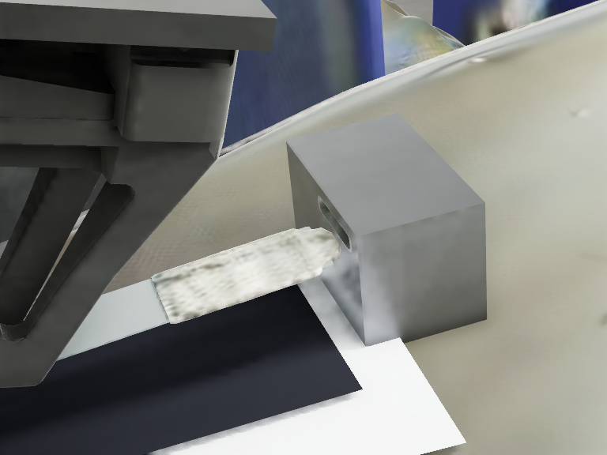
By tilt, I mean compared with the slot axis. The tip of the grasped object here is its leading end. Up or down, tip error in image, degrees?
Up 3.7°
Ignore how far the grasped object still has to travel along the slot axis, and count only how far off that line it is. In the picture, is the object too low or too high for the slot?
It's too low in the picture.
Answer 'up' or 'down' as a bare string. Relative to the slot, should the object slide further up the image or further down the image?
up
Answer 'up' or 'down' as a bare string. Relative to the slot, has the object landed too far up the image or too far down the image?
down
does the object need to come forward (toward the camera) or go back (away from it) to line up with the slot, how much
back, 7.0 mm
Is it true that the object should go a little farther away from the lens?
Yes
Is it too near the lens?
Yes
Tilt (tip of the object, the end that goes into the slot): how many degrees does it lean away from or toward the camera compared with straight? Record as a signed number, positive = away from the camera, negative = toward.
-2.1°
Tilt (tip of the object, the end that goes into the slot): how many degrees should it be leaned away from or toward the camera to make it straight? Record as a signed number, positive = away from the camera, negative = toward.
2.1°
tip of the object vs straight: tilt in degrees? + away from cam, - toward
-2.1°
